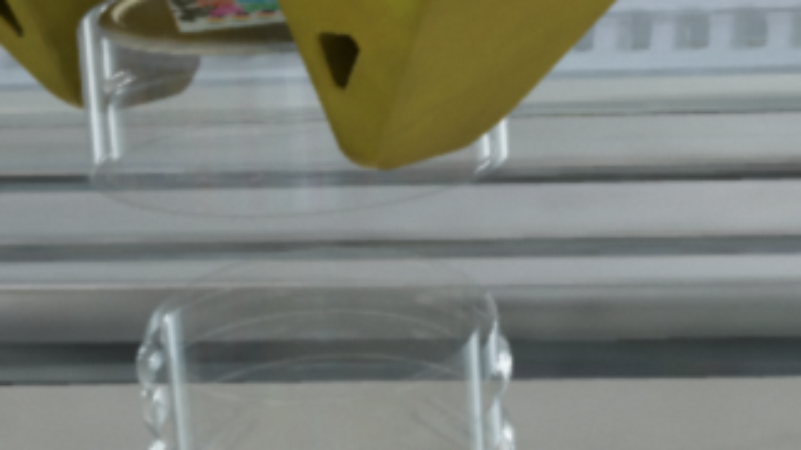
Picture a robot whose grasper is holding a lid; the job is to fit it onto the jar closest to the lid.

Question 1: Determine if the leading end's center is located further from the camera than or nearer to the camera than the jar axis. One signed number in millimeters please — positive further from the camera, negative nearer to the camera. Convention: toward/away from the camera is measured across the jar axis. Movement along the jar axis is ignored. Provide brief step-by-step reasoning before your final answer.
Leading end at (299, 161), jar at (319, 320)
Gap along the axis ≈ 15.5 mm
Pushed straight on, it lands at (311, 312)
Its miss has a component of 8.8 px further from the camera
Scale that way ≈ 4.65 px/mm
Offset = 8.8 / 4.65 = 1.9 mm
So: +1.9
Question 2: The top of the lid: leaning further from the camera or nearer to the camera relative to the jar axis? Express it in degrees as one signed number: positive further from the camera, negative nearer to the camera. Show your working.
If it were straight, the lid would be seen about 67° from end-on
It's seen about 76° from end-on
Its top leans 76 - 67 = 9° further from the camera, so its leading end points nearer to the camera
So: +9
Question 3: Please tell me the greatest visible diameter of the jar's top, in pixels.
355 px
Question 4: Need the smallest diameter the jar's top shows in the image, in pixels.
156 px
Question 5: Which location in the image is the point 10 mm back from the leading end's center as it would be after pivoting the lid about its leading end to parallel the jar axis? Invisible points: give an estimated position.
(291, 60)
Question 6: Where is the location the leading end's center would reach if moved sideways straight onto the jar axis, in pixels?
(307, 168)
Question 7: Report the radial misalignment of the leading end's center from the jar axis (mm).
2.0 mm
